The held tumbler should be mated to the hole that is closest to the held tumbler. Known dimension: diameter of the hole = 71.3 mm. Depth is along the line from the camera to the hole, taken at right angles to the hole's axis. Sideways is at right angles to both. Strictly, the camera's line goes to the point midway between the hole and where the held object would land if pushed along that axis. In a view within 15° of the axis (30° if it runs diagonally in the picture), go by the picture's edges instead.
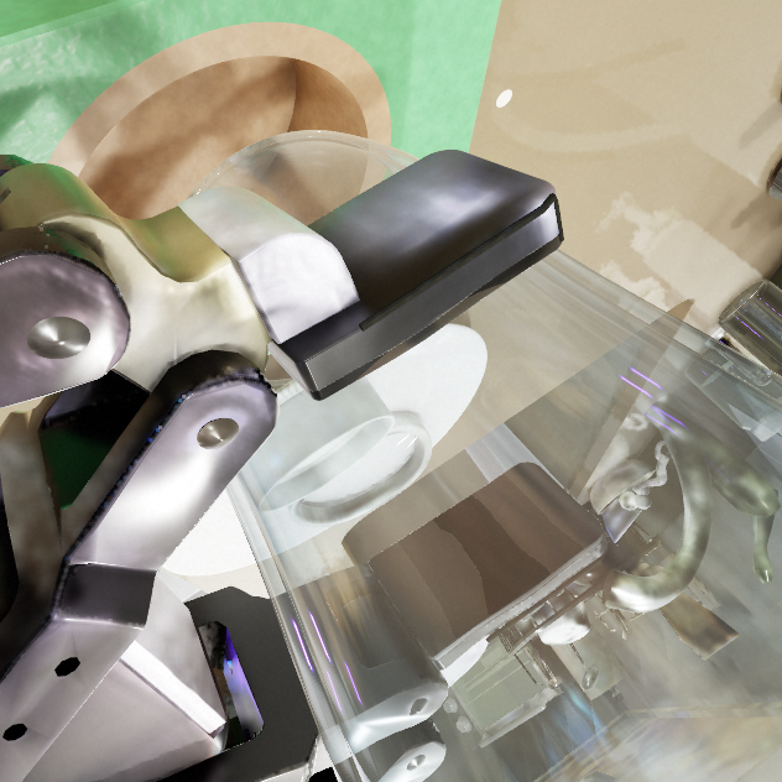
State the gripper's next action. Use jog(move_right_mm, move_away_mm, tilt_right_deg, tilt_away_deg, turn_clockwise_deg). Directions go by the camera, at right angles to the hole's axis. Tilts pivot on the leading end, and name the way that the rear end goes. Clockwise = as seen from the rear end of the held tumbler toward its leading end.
jog(-4.7, -14.9, -1, 21, 0)
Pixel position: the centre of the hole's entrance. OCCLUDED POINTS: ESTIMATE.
(229, 213)
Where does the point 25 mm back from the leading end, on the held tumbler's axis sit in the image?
(345, 324)
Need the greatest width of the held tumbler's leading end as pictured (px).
284
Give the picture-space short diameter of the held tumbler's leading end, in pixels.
235
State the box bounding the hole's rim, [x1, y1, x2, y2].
[61, 56, 367, 331]
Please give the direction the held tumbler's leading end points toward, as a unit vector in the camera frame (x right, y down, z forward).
[-0.38, -0.48, 0.79]
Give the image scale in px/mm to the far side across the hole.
3.1
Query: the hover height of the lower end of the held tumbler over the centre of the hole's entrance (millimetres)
12.2
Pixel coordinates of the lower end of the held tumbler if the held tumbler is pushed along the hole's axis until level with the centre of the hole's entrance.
(271, 235)
